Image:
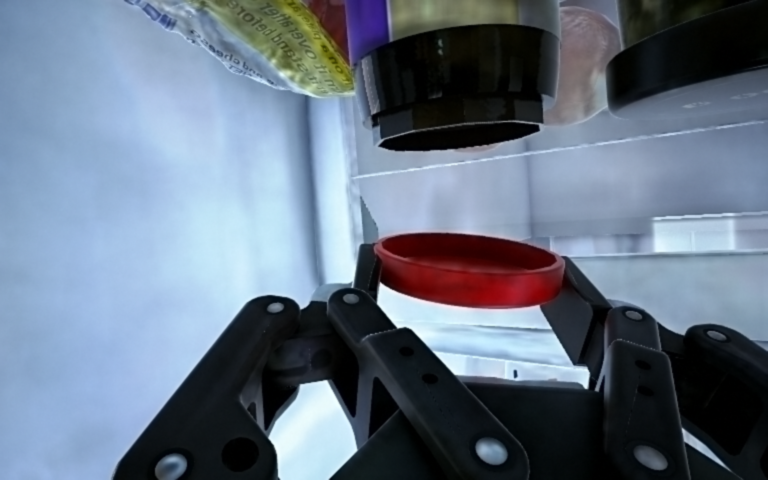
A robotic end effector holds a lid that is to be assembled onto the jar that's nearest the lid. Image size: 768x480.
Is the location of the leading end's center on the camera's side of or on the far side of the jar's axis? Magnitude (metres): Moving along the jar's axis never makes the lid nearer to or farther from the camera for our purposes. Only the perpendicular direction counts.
Can't tell exactly from this view: somewhere between 0.004 m to the camera's side and 0.007 m to the far side. A closer look or another angle would help.
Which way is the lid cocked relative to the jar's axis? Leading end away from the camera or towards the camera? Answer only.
Towards
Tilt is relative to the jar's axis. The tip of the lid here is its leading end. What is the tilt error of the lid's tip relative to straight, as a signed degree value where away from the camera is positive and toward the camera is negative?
-6°
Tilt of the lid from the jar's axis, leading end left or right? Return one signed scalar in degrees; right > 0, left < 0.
9
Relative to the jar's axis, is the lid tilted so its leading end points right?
Yes
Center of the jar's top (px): (457, 138)
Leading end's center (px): (466, 248)
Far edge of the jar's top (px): (458, 149)
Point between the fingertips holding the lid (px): (457, 269)
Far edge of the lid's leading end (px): (466, 233)
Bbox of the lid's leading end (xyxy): [373, 231, 564, 273]
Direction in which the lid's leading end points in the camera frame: [0.05, -0.98, -0.19]
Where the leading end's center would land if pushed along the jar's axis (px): (458, 138)
